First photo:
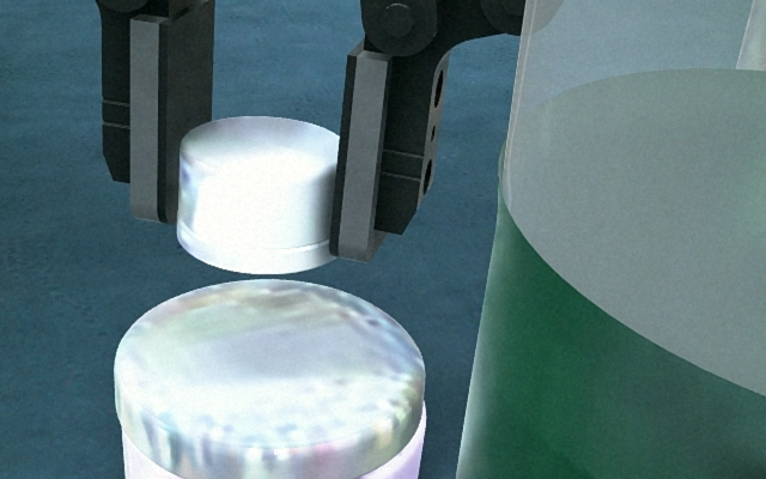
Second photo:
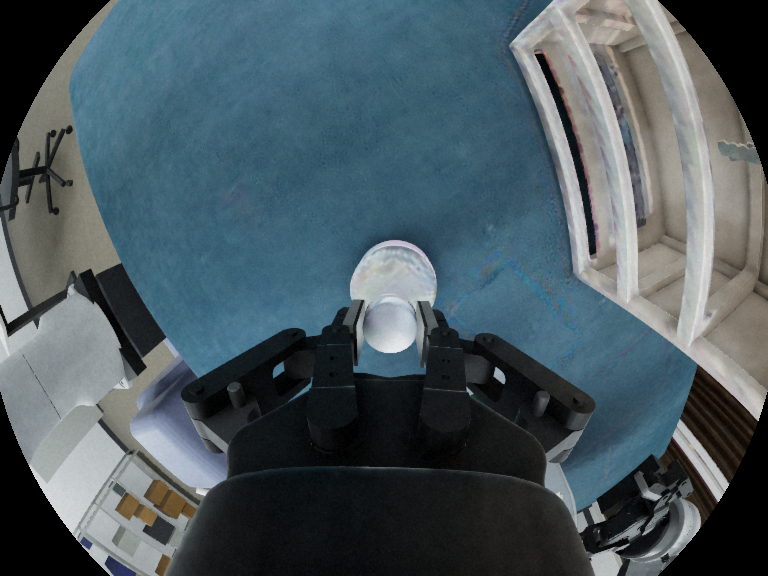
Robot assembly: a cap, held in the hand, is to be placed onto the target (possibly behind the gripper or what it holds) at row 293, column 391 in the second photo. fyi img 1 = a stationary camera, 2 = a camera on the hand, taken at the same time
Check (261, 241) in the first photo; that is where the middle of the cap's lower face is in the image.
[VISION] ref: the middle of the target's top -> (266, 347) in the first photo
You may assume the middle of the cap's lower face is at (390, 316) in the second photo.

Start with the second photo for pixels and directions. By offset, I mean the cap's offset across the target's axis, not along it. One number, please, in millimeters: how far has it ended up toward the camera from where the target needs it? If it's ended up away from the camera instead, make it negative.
-4.2 mm
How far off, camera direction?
4.2 mm too far from the camera.
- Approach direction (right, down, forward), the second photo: [0.04, -0.37, 0.93]
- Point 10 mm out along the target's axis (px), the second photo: (391, 299)
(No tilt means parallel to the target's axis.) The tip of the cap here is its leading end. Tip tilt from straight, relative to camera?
4.9° away from the camera.
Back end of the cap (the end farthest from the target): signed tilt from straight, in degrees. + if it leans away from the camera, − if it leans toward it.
-4.9°
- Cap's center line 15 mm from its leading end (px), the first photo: (266, 163)
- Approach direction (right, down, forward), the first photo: [-0.07, 0.88, 0.47]
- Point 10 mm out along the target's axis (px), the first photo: (268, 303)
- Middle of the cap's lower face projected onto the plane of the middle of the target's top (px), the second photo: (391, 299)
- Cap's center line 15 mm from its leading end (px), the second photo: (390, 326)
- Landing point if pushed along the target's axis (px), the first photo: (257, 358)
